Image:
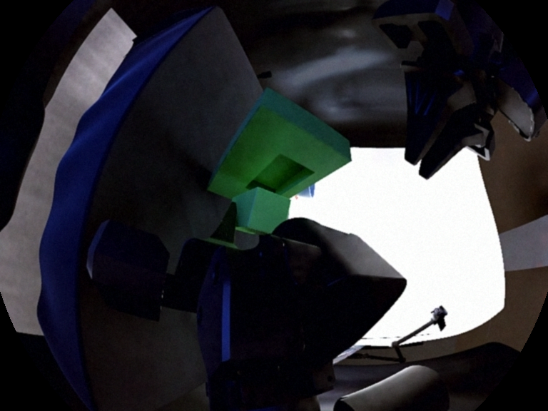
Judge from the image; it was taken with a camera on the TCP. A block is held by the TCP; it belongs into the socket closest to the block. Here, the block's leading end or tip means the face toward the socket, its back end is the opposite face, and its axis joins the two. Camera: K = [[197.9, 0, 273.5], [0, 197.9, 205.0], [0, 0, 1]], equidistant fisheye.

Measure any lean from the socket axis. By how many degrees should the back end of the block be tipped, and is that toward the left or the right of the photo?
4°, toward the right.
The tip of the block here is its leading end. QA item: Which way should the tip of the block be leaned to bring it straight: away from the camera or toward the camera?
The tip should be leaned 14° away from the camera.
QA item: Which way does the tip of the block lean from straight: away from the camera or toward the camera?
The tip leans 14° toward the camera.
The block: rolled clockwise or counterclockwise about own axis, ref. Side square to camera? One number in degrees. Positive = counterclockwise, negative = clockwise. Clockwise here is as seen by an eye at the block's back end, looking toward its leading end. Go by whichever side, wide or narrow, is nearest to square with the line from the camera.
-21
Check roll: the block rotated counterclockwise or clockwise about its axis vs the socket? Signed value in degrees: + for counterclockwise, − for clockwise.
-1
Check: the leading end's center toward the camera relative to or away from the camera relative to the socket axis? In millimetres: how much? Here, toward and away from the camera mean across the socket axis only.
0.4 mm toward
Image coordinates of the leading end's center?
(258, 198)
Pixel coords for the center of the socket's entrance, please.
(276, 180)
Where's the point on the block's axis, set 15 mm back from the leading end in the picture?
(253, 215)
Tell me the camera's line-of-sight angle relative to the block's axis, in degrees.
76
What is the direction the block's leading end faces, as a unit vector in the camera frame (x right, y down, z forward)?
[0.23, -0.95, 0.22]
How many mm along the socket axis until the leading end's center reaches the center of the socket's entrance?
21.1 mm
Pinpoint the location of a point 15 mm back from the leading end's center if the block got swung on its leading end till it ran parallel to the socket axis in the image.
(255, 214)
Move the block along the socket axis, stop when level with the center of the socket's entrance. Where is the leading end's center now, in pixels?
(262, 177)
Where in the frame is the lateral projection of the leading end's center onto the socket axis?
(273, 201)
